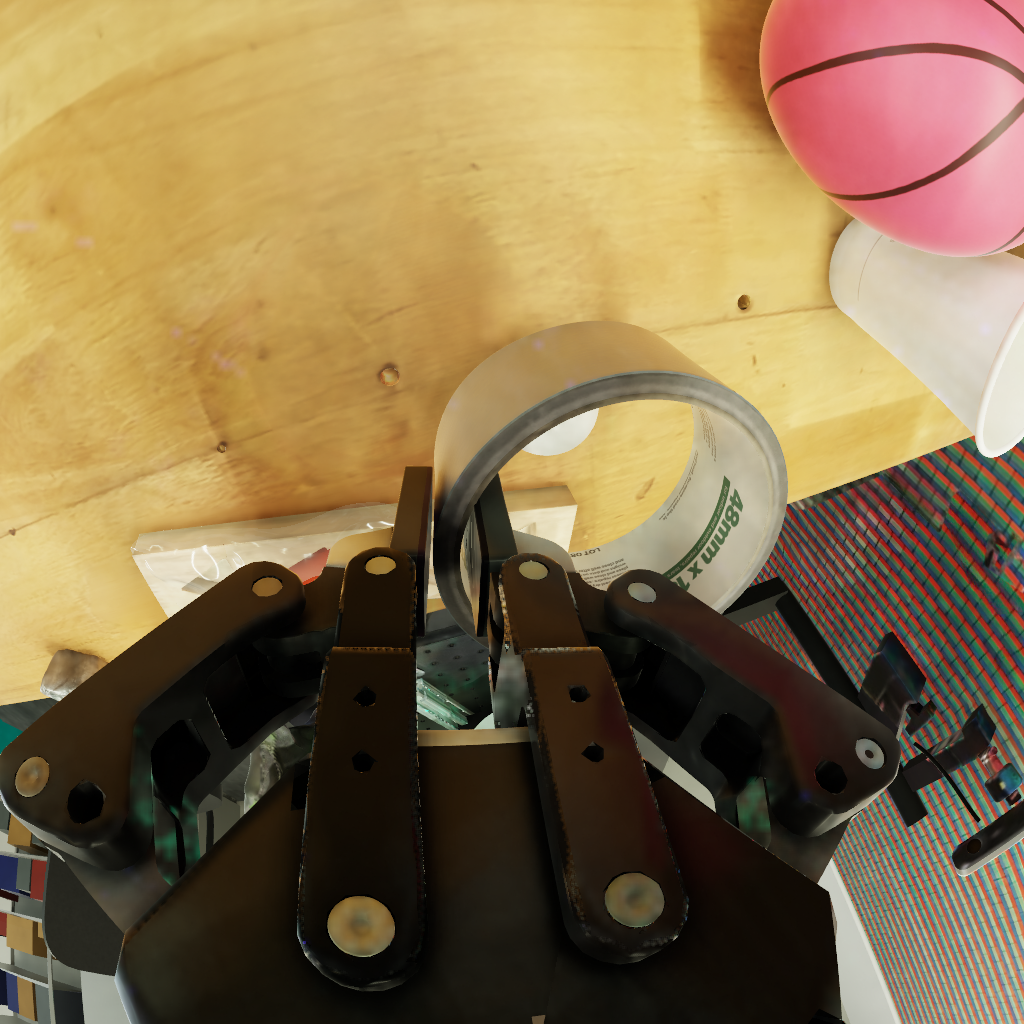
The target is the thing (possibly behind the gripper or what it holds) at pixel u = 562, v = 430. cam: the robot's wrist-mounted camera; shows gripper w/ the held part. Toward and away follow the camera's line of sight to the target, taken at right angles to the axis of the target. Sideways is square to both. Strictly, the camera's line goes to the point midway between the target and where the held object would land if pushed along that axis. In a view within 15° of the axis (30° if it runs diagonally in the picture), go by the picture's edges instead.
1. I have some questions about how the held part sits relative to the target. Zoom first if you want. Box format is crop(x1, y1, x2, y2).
crop(430, 220, 860, 650)
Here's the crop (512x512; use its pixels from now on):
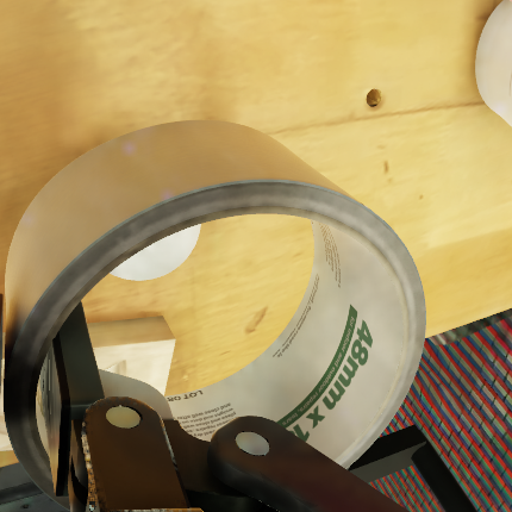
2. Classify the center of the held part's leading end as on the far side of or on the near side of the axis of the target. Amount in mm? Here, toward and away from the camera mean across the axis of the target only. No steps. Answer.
3 mm to the near side
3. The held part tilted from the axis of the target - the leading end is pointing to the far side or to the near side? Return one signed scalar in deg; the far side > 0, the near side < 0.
9.8
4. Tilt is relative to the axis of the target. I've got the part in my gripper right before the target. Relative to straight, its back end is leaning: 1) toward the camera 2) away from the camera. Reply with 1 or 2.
1
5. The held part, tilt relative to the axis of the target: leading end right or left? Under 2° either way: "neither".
neither
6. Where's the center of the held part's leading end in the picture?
x=179, y=284
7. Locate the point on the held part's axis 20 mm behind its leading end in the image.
x=199, y=324
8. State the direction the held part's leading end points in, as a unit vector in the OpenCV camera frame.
[-0.14, -0.56, 0.82]
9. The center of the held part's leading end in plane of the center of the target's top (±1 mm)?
no
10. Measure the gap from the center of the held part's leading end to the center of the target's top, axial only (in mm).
21
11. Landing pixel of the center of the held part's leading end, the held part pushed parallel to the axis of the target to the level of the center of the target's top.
x=155, y=243
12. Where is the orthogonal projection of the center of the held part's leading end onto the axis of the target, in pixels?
x=181, y=292
